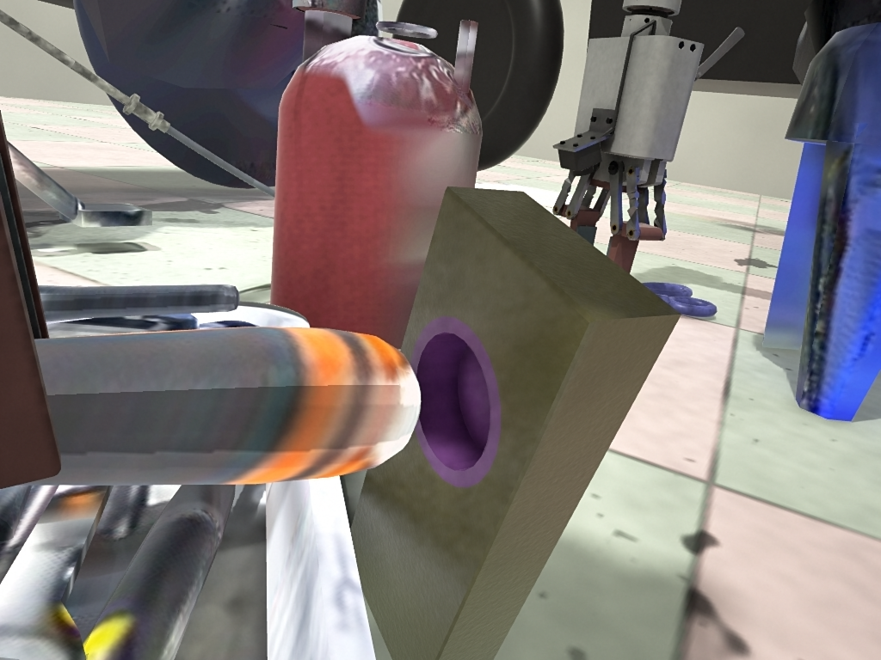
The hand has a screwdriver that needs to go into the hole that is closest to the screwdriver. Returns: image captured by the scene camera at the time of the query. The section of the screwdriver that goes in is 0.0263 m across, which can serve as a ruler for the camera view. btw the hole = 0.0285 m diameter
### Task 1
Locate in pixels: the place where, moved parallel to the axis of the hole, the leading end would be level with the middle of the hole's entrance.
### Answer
[441, 394]
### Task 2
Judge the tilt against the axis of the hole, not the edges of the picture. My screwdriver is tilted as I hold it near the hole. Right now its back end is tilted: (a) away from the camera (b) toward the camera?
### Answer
b
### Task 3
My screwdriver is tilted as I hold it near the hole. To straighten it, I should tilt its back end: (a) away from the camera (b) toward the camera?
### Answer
a
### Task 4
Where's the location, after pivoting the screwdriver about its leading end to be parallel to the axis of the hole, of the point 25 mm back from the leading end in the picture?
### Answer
[287, 415]
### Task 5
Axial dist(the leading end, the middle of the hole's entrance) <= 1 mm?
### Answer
no
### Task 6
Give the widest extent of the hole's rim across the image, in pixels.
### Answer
140
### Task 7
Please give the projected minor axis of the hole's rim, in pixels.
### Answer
72
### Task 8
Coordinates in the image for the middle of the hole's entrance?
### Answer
[449, 401]
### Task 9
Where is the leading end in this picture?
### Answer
[407, 399]
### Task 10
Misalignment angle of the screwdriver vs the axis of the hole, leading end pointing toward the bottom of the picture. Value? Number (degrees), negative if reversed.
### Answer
+5
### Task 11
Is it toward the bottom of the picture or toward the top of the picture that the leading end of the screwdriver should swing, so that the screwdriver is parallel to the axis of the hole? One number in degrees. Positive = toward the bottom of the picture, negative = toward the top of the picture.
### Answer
-5
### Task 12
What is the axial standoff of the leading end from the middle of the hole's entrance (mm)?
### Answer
8.3
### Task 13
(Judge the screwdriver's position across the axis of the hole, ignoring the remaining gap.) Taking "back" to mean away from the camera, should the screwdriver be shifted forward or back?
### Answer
forward
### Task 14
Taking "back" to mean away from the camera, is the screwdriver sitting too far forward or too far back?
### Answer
too far back
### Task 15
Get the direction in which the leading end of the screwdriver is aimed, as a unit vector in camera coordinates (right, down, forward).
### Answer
[0.83, 0.03, 0.55]
